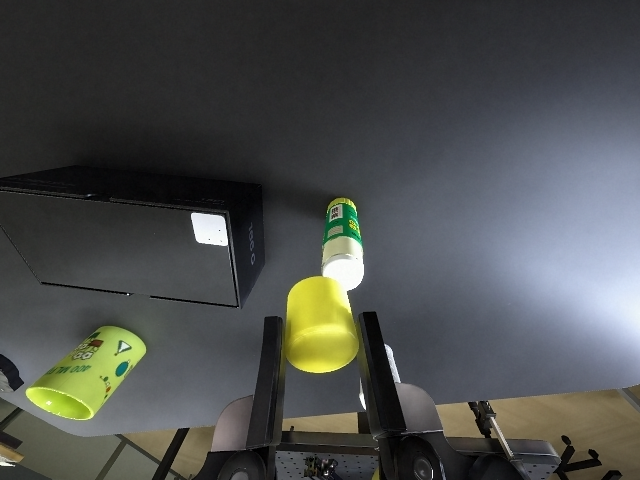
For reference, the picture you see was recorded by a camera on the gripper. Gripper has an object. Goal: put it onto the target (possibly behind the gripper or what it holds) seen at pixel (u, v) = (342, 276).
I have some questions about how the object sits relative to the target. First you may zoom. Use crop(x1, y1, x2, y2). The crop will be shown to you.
crop(230, 210, 420, 400)
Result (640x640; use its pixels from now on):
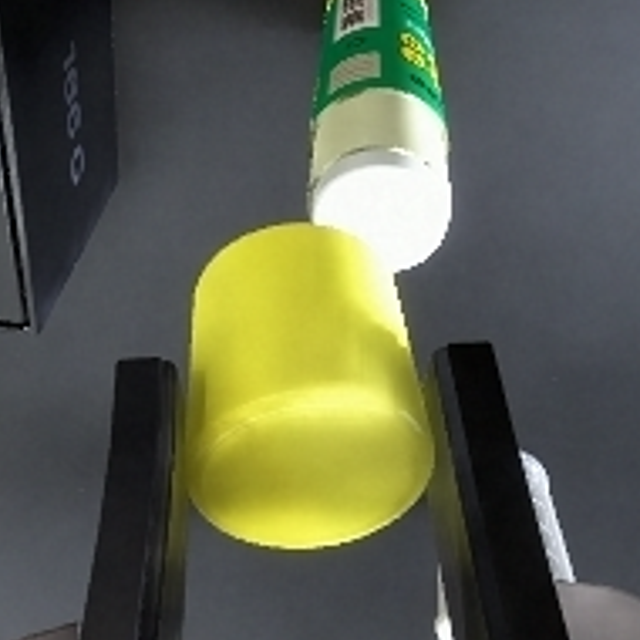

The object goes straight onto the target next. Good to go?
No. Tilt the object's back end 9° to the left, pivoting on its leading end. Move the object 13.2 mm to the right and 2.3 mm further from the camera. Then slide it straight on.

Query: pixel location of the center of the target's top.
(378, 222)

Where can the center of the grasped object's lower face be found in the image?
(295, 302)

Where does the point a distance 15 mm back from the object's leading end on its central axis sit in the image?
(302, 382)

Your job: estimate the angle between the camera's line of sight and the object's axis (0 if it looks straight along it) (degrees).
45

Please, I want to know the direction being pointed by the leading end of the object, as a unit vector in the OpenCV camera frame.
[-0.07, -0.49, 0.87]

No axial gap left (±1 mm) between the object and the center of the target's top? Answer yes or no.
No

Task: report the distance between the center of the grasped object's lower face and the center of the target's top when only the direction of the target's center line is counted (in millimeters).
23.8

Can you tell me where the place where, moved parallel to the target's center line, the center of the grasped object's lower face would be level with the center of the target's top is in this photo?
(307, 208)
